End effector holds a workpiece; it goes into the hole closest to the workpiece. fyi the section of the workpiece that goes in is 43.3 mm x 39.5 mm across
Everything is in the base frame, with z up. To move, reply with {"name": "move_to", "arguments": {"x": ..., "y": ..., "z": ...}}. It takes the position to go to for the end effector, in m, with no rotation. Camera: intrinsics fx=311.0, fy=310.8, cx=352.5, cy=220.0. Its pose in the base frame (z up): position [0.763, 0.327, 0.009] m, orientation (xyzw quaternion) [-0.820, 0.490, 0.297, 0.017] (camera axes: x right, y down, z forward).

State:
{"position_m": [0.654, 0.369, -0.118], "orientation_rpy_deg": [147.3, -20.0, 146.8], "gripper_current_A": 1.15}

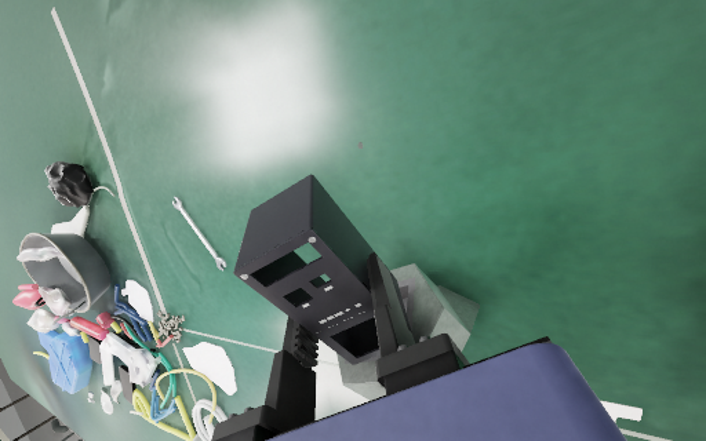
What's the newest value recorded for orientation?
[147.3, -20.0, 146.8]
